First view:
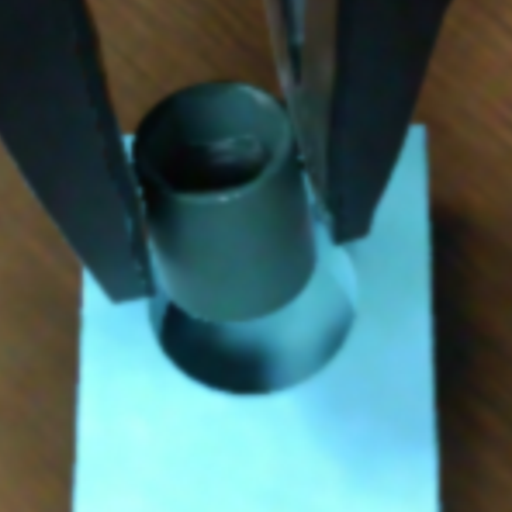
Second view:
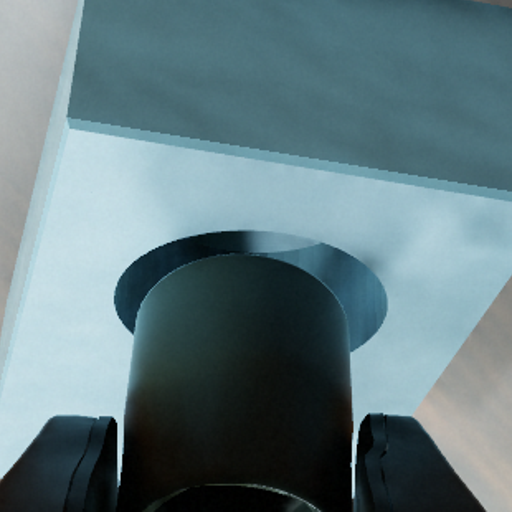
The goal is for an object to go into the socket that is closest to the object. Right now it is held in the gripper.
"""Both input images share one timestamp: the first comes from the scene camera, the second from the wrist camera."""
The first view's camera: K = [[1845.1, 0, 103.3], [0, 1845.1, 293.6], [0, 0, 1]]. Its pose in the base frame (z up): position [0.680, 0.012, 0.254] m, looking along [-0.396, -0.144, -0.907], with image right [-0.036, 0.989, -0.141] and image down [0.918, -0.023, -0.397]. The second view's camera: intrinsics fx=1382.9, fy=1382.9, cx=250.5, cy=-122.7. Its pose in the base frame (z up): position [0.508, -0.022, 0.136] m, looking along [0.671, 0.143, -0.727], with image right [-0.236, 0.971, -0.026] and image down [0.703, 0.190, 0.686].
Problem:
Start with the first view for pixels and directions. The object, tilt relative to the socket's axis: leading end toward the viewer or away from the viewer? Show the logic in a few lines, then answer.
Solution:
Leading end at (238, 263)
10 mm back along its center line: (225, 198)
If it were straight, that would be at (230, 220)
The difference has a component of 24.3 px away from the viewer
At about 9.27 px/mm, that's 24.3 / 9.27 = 2.6 mm
Its back end leans asin(2.6 / 10) = 15° that way, so its leading end points toward the viewer
So: Toward
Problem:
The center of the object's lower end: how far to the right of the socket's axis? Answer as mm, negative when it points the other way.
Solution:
-0.7
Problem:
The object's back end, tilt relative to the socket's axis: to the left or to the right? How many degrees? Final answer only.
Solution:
1° left
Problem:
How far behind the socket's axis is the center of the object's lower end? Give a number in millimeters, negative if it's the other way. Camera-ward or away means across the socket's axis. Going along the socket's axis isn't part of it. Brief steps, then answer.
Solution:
The first view: leading end at (238, 263), socket at (251, 296)
The second view: leading end at (242, 329), socket at (250, 306)
Let g be the gap along the axis, d the offset away from the first view's camera, and s the offset to the right in the first view
s ≈ -0.7 mm
In the first view it looks 3.5 mm out along the axis: 0.4 g + 0.92 d = 3.5
In the second view it looks 1.7 mm out along the axis: 0.87 g - 0.49 d + 0.03 s = 1.7
Solving: g = 3.3 mm, d = 2.4 mm
So: 2.4
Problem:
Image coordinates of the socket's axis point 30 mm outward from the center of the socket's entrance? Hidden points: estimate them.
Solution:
(228, 160)
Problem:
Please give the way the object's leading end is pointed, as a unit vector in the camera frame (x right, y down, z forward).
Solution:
[0.18, 0.62, 0.77]
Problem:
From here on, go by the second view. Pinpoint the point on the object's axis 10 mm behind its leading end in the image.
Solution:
(238, 438)
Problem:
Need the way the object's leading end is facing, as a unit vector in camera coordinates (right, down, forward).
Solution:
[0.02, -0.47, 0.88]
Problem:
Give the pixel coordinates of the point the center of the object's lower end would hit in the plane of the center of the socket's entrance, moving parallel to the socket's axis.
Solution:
(243, 289)
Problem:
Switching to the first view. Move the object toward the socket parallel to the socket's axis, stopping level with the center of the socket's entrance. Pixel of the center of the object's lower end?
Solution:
(240, 276)
